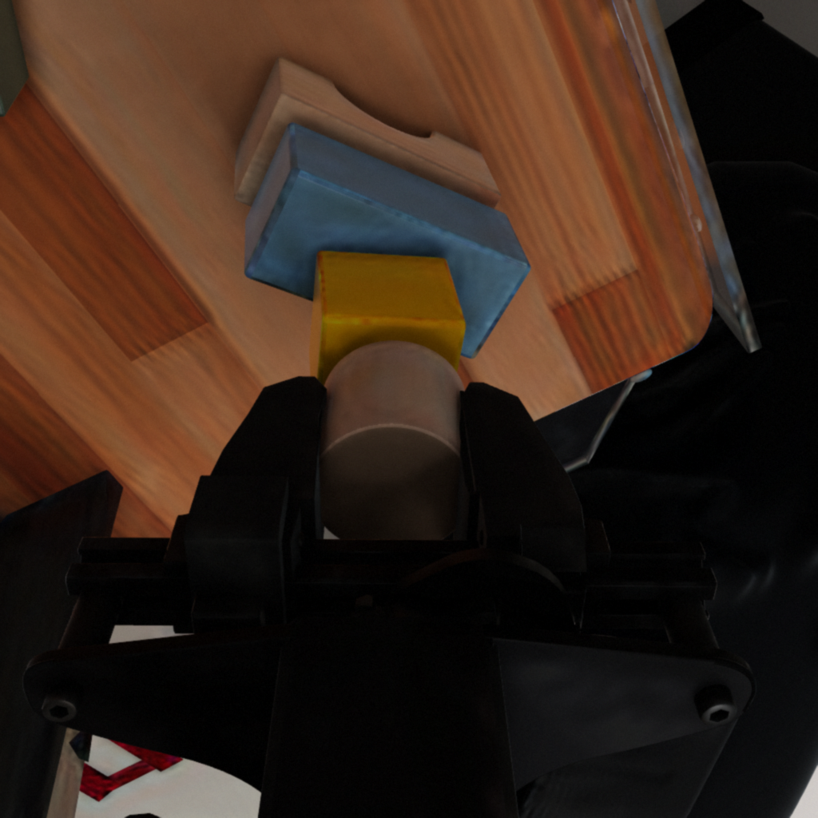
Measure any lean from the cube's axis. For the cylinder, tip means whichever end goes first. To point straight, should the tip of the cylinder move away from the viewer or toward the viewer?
toward
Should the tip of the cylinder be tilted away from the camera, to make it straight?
No
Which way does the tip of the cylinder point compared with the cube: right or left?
Right
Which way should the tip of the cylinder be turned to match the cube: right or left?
Left
